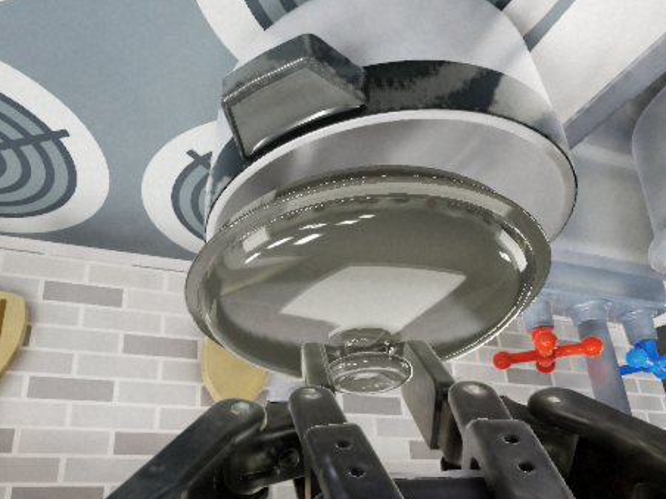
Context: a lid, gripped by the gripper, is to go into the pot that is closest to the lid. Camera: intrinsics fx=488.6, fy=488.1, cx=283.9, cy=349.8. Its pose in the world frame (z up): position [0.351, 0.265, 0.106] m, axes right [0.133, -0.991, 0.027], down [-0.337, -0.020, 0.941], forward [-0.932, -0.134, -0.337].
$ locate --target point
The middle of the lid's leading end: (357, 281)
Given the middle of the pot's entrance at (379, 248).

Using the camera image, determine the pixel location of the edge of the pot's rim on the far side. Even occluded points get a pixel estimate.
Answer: (382, 313)

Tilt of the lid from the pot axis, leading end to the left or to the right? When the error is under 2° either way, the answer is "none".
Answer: none

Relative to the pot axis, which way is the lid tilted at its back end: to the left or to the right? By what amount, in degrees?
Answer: 1° right

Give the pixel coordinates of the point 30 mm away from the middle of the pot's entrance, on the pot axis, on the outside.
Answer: (387, 325)

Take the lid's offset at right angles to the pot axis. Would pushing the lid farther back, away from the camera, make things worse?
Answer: Yes

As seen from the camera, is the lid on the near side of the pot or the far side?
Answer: far

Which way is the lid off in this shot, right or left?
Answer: It's off to the left.

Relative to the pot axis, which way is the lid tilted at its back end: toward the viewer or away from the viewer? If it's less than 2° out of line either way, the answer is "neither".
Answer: toward

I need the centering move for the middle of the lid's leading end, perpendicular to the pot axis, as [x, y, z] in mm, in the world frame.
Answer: [7.4, -6.9, 0.0]

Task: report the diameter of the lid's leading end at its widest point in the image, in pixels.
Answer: 326

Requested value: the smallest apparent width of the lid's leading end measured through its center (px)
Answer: 180

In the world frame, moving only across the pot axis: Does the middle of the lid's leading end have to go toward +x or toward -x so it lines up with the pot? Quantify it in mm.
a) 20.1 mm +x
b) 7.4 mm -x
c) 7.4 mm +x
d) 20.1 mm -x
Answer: c

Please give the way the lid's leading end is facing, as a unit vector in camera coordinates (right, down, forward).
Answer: [-0.02, -0.91, 0.42]

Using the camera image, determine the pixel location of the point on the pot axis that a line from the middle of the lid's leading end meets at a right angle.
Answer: (382, 272)

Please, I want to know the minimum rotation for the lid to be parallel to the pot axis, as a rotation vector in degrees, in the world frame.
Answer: [1, -5, 0]

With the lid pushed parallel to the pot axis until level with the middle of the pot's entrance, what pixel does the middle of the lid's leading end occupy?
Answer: (355, 257)

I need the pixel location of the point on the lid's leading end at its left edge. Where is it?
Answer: (210, 301)

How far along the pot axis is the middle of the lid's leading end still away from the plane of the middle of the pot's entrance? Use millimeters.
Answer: 10.0 mm
